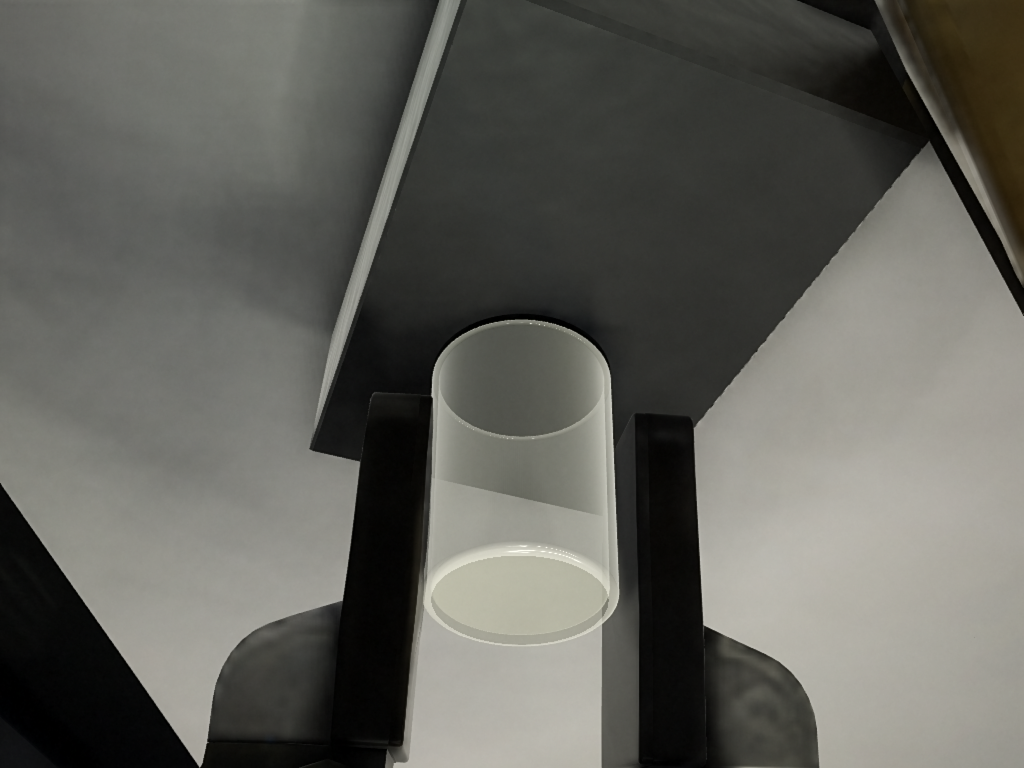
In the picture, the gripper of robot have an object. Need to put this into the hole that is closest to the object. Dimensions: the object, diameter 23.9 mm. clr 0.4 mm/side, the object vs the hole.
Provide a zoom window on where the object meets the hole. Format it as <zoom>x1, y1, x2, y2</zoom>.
<zoom>260, 210, 730, 680</zoom>
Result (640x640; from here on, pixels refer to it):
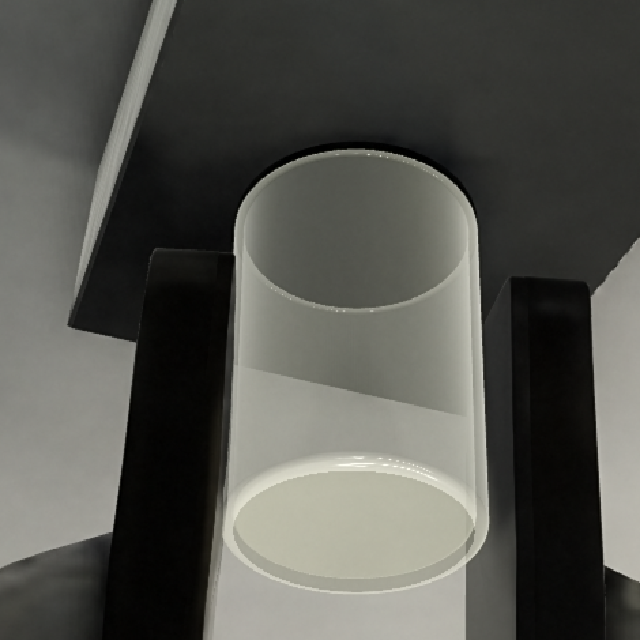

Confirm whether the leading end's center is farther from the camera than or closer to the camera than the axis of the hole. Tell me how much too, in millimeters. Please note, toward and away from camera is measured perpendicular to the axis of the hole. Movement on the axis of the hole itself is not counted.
2 mm closer

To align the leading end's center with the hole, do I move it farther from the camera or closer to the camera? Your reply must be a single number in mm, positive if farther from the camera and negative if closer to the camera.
2
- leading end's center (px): (356, 235)
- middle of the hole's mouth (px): (356, 230)
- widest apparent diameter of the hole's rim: 243 px
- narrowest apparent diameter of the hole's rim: 165 px
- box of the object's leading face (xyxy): [235, 147, 477, 312]
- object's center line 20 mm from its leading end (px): (355, 402)
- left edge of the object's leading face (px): (235, 235)
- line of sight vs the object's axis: 47°
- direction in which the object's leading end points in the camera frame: [0.01, -0.73, 0.68]
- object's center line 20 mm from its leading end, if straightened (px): (355, 402)
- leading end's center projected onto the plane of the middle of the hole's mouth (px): (356, 214)
